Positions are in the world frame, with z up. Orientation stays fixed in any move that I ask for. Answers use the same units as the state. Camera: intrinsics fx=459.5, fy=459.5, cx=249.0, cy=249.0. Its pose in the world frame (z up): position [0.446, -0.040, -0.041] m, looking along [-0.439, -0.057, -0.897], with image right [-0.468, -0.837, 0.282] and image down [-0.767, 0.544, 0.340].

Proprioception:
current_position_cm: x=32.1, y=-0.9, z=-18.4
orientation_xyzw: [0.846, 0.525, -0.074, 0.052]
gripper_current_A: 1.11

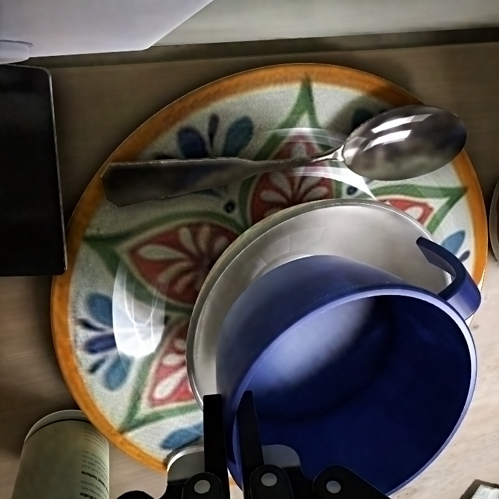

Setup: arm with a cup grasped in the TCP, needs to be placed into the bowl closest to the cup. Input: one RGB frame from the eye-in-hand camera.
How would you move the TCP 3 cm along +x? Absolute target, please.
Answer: x=35.1, y=-0.9, z=-18.4
